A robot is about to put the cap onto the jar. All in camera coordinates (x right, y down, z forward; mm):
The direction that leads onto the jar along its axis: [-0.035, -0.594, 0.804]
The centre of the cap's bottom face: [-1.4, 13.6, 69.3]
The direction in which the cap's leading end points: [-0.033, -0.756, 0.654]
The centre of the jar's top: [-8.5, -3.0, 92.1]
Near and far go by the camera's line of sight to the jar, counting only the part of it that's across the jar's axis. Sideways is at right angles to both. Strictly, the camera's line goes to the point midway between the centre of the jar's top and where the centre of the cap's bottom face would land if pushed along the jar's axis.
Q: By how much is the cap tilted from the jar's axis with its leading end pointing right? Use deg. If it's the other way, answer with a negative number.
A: -1
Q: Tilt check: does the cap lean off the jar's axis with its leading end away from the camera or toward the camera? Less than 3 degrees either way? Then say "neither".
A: toward
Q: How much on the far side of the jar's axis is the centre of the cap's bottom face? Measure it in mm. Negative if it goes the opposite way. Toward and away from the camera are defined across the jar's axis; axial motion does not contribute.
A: -0.6
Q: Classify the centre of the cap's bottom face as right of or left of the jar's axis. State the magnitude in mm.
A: right, 6.1 mm
